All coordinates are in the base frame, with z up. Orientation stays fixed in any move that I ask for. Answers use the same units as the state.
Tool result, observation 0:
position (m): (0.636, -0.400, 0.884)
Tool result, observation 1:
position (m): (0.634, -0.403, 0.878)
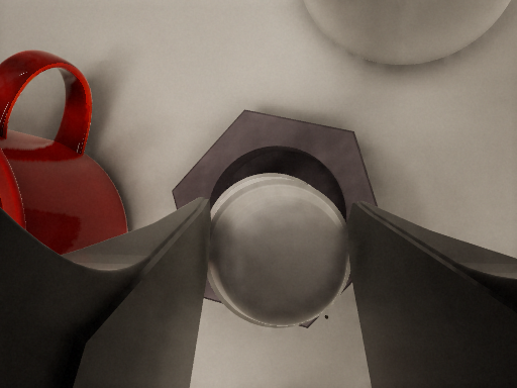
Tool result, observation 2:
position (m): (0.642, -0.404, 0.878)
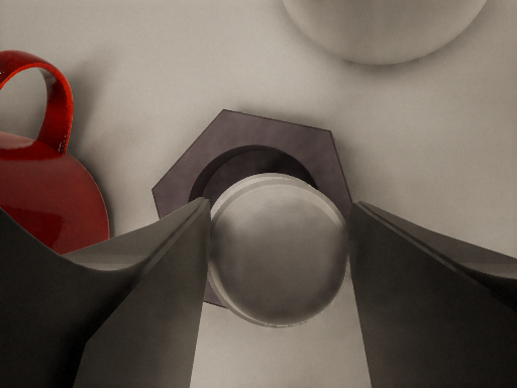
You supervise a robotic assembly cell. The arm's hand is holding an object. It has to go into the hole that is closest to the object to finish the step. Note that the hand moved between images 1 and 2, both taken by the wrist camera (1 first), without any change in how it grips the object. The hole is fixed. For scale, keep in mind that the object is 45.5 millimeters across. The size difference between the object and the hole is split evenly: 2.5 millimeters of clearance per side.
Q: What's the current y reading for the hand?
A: -0.404 m
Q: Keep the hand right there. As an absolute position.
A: (0.642, -0.404, 0.878)
